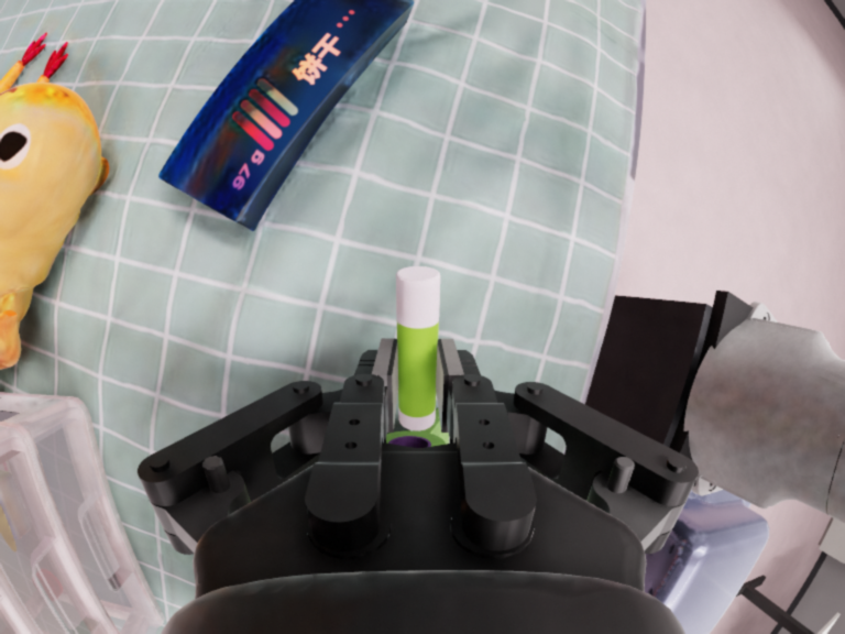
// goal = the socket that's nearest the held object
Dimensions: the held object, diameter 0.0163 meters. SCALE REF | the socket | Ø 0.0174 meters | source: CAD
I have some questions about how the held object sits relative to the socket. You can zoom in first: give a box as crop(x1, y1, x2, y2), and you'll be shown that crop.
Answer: crop(320, 260, 540, 480)
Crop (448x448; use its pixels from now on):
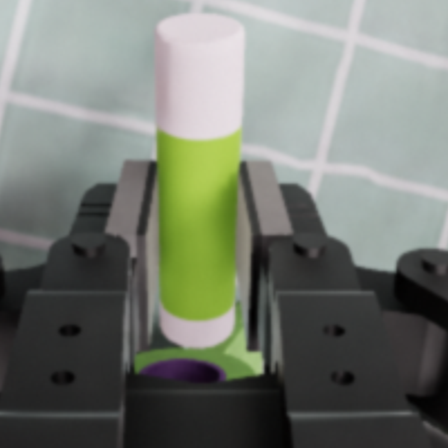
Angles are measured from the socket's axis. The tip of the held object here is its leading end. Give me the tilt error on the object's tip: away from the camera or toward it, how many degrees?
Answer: Away from the camera, 20°
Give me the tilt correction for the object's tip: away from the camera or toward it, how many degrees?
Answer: Toward the camera, 20°
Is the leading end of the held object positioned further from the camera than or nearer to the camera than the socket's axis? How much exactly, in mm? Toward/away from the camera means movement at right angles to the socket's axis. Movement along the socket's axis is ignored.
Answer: 2 mm nearer
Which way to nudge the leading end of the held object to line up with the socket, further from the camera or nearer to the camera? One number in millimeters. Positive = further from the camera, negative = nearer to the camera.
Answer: 2
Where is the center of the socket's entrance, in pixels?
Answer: (182, 375)
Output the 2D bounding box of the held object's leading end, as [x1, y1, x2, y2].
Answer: [160, 302, 233, 350]
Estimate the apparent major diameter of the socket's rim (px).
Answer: 76
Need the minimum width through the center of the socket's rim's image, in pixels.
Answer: 31
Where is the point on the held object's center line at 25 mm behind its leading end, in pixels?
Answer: (197, 233)
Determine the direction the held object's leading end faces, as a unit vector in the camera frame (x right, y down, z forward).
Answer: [-0.01, 0.90, 0.44]
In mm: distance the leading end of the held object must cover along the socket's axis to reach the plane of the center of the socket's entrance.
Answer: 13 mm
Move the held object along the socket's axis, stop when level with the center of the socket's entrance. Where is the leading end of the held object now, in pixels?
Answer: (197, 378)
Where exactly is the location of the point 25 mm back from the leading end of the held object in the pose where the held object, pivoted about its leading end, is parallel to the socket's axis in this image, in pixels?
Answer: (197, 216)
